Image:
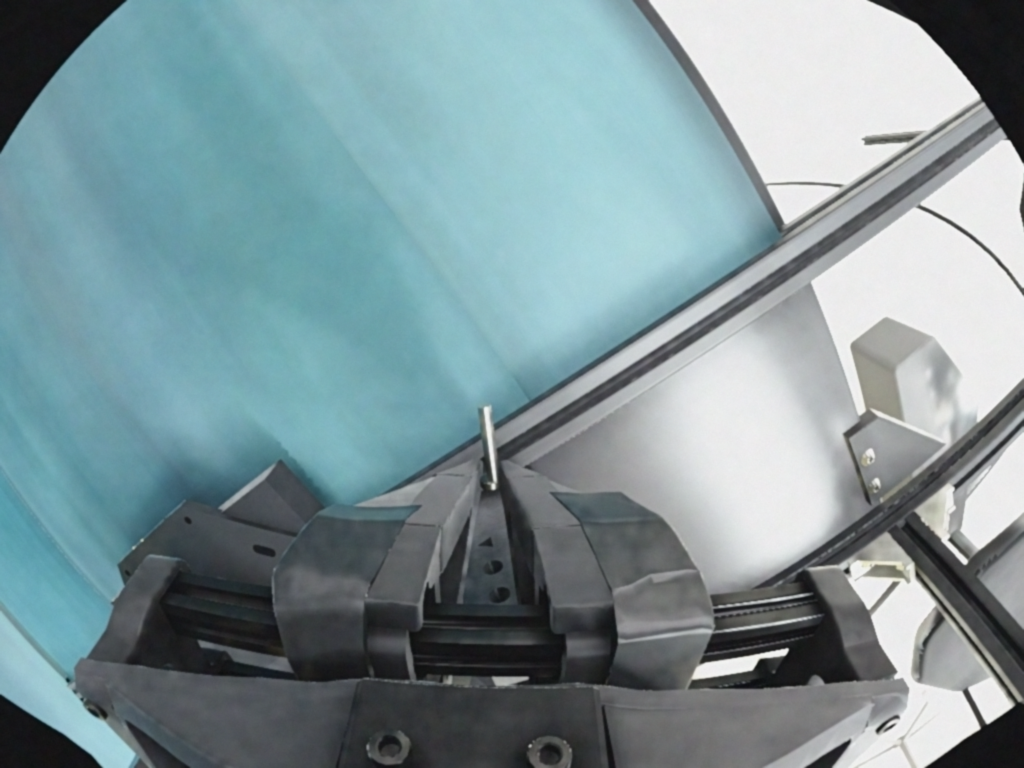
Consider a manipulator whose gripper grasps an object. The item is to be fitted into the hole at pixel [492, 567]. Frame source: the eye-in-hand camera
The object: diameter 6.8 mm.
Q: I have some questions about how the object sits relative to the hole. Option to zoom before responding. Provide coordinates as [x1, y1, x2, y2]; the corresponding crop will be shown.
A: [350, 350, 610, 610]
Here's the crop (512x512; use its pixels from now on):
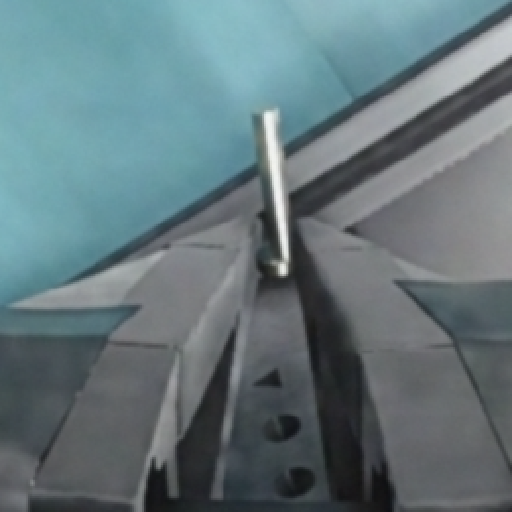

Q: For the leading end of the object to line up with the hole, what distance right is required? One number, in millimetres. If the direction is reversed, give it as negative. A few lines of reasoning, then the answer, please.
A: Leading end at [277, 267], hole at [281, 428]
Gap along the axis ≈ 30.5 mm
Pushed straight in, it lands at [322, 405]
Its miss has a component of 46.7 px right
Scale that way ≈ 5.61 px/mm
Offset = 46.7 / 5.61 = 8.3 mm
Final answer: -8.3

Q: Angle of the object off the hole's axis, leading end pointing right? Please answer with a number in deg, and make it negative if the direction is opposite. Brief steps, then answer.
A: Leading end at [277, 267]
20 mm back along its center line: [262, 157]
If it were straight, that would be at [244, 160]
The difference has a component of 18.3 px right
At about 6.42 px/mm, that's 18.3 / 6.42 = 2.9 mm
Its tail end leans asin(2.9 / 20) = 8° that way, so its leading end points left
Final answer: -8

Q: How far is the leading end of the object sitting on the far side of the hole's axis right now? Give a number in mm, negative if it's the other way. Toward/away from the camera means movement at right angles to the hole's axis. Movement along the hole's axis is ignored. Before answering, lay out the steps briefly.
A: Leading end at [277, 267], hole at [281, 428]
Gap along the axis ≈ 30.5 mm
Pushed straight in, it lands at [322, 405]
Its miss has a component of 8.3 px to the far side
Scale that way ≈ 3.46 px/mm
Offset = 8.3 / 3.46 = 2.4 mm
Final answer: 2.4

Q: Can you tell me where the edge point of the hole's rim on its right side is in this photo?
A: [301, 421]

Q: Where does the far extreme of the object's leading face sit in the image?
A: [274, 257]

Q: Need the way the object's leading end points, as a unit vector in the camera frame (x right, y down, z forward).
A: [0.10, 0.94, 0.33]
